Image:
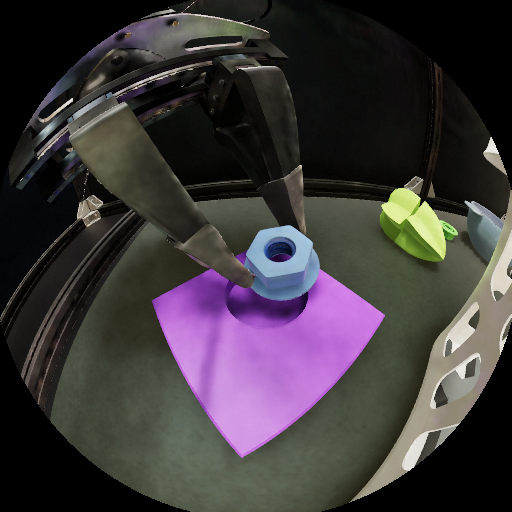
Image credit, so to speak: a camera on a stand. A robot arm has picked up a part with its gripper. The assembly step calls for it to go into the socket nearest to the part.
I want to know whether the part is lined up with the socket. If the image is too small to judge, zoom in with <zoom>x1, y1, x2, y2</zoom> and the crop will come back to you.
<zoom>200, 170, 400, 370</zoom>
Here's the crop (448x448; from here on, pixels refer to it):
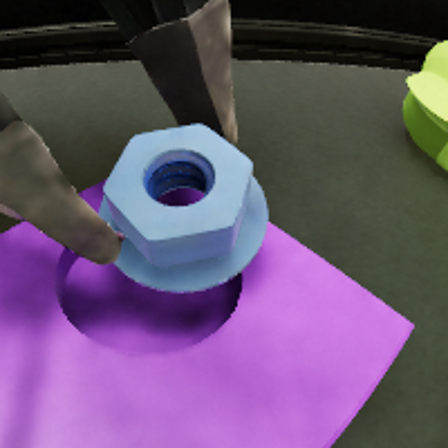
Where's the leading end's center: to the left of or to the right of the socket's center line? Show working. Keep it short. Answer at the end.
Leading end at (182, 214), socket at (148, 270)
Gap along the axis ≈ 9.2 mm
Pushed straight in, it lands at (181, 245)
Its miss has a component of 31.9 px to the right
Scale that way ≈ 4.76 px/mm
Offset = 31.9 / 4.76 = 6.7 mm
So: Right
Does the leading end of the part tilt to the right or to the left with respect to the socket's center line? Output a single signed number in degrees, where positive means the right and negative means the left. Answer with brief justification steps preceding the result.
Leading end at (182, 214)
10 mm back along its center line: (179, 184)
If it were straight, that would be at (184, 175)
The difference has a component of 5.3 px to the left
At about 5.48 px/mm, that's 5.3 / 5.48 = 1.0 mm
Its upper end leans asin(1.0 / 10) = 6° that way, so its leading end points to the right
So: 6
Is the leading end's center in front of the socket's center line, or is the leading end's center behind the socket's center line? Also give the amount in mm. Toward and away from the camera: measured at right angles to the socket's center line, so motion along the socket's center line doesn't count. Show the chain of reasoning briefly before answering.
Leading end at (182, 214), socket at (148, 270)
Gap along the axis ≈ 9.2 mm
Pushed straight in, it lands at (181, 245)
Its miss has a component of 25.0 px away from the viewer
Scale that way ≈ 3.62 px/mm
Offset = 25.0 / 3.62 = 6.9 mm
So: Behind, 6.9 mm
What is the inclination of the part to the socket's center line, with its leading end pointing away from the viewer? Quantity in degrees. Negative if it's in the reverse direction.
13
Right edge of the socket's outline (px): (242, 270)
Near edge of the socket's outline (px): (143, 354)
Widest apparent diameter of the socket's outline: 188 px
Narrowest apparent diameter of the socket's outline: 147 px
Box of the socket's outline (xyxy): [54, 206, 242, 354]
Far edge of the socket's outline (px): (152, 206)
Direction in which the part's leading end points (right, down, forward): [0.17, 0.59, 0.79]
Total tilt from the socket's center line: 14 degrees
